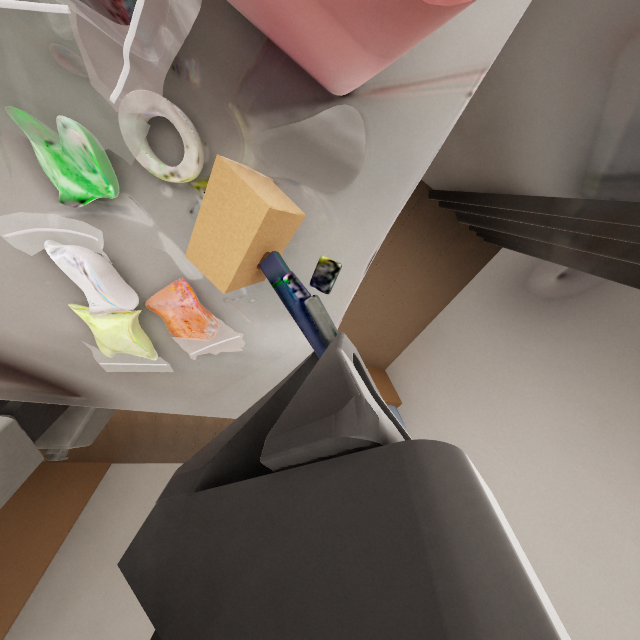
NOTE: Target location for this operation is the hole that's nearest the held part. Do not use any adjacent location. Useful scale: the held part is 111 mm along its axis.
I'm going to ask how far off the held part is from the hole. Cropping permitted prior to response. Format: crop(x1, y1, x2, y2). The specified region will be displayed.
crop(220, 210, 360, 350)
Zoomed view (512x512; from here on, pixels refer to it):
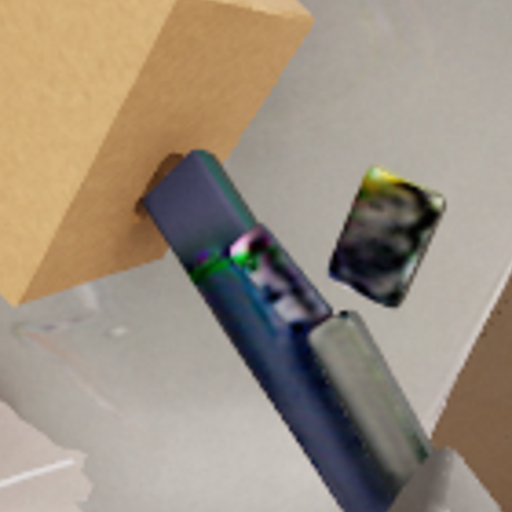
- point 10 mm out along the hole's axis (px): [199, 231]
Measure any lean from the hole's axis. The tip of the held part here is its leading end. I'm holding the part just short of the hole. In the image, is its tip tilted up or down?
Up
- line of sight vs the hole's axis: 68°
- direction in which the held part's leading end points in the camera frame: [-0.53, -0.85, 0.03]
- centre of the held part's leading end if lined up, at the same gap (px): [166, 199]
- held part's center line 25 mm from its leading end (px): [257, 305]
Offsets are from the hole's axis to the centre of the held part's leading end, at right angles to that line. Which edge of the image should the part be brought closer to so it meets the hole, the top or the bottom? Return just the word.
bottom
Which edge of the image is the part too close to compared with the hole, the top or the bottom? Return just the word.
top
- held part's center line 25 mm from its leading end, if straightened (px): [286, 283]
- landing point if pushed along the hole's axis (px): [163, 162]
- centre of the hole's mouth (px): [156, 188]
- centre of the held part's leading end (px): [174, 173]
